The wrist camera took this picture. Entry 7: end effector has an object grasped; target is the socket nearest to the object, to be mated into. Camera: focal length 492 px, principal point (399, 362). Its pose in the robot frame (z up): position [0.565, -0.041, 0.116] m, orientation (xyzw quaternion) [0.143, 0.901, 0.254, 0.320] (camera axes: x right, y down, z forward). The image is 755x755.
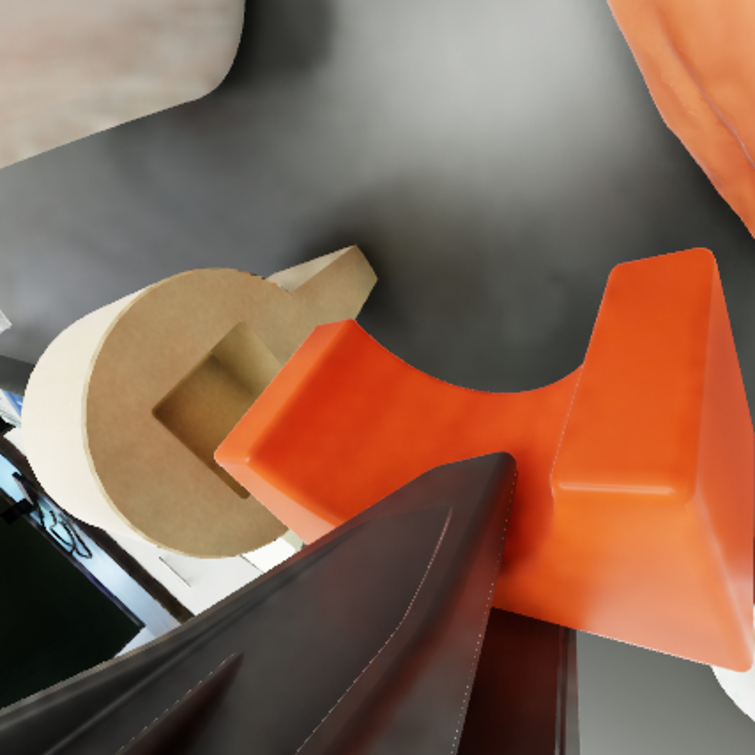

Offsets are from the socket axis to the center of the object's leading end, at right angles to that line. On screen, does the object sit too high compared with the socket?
No
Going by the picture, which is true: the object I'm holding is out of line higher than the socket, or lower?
lower
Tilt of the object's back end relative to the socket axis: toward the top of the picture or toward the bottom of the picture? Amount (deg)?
down, 1°
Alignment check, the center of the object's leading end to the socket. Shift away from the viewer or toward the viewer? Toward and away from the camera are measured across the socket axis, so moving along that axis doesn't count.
away
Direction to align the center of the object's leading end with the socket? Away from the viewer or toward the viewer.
away
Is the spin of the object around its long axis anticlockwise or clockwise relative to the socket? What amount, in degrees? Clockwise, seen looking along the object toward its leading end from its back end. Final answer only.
anticlockwise, 1°
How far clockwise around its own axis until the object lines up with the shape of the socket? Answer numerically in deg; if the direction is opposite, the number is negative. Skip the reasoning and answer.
1
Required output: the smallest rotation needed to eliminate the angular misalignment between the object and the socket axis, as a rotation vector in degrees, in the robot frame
[0, 0, 1]
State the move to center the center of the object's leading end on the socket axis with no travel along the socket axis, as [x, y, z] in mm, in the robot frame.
[0.0, -0.5, -10.8]
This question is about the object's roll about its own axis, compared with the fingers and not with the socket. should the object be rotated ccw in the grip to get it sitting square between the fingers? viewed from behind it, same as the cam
no
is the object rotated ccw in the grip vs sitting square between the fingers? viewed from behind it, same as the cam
yes
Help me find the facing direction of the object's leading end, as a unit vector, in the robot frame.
[1.00, -0.01, 0.00]
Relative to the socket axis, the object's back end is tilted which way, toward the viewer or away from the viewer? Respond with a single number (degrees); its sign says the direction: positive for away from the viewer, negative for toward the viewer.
0
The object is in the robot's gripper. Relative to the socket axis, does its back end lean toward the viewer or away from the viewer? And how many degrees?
0°
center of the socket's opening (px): (243, 408)
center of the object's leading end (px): (320, 441)
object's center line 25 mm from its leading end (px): (436, 444)
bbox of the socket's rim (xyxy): [148, 318, 315, 501]
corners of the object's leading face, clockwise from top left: (315, 322), (398, 430), (324, 563), (206, 456)
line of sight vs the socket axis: 32°
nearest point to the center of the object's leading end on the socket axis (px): (353, 401)
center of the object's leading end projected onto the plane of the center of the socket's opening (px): (210, 439)
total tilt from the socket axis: 1°
